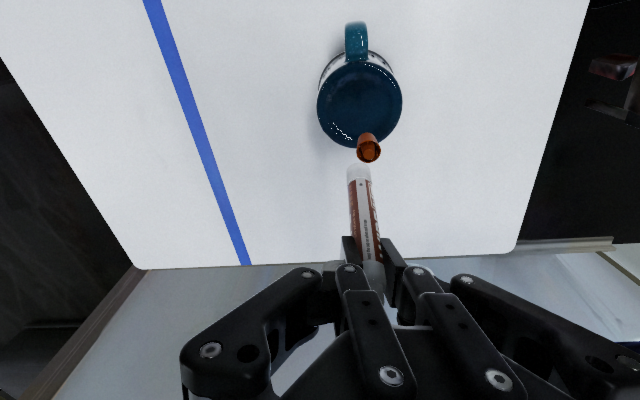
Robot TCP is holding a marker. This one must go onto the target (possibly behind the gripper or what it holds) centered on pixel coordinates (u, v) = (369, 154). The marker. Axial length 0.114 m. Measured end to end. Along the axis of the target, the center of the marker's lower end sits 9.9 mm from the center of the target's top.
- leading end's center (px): [358, 172]
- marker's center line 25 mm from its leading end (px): [360, 195]
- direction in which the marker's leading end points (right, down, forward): [0.02, -0.71, 0.70]
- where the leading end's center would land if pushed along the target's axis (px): [357, 166]
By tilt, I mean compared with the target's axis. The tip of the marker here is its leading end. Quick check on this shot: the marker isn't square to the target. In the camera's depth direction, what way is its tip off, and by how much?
Toward the camera, 13°
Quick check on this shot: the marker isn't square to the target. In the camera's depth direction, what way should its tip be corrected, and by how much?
Away from the camera, 13°
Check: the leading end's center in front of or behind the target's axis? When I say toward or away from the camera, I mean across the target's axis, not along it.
behind
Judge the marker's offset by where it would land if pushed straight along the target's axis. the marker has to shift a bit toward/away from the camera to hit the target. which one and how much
toward, 8.0 mm
